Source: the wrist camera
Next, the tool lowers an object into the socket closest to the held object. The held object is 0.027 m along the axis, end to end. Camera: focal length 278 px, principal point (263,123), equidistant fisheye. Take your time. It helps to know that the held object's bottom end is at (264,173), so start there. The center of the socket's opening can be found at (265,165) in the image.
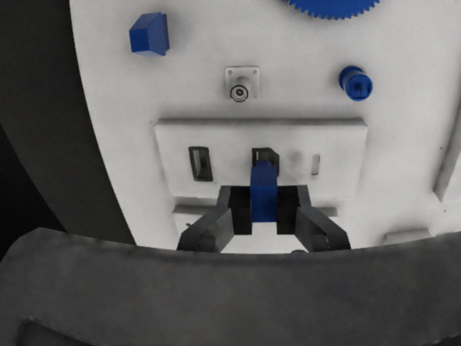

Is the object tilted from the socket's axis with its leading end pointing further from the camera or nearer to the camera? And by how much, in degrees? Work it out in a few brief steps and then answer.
If it were straight, the object would be seen about 36° from end-on
It's seen about 32° from end-on
Its rear end leans 36 - 32 = 4° nearer to the camera, so its leading end points further from the camera
Final answer: 4° further
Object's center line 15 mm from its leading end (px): (264,189)
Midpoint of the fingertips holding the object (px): (264,194)
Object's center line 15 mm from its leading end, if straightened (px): (263,191)
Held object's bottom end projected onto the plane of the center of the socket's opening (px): (264,166)
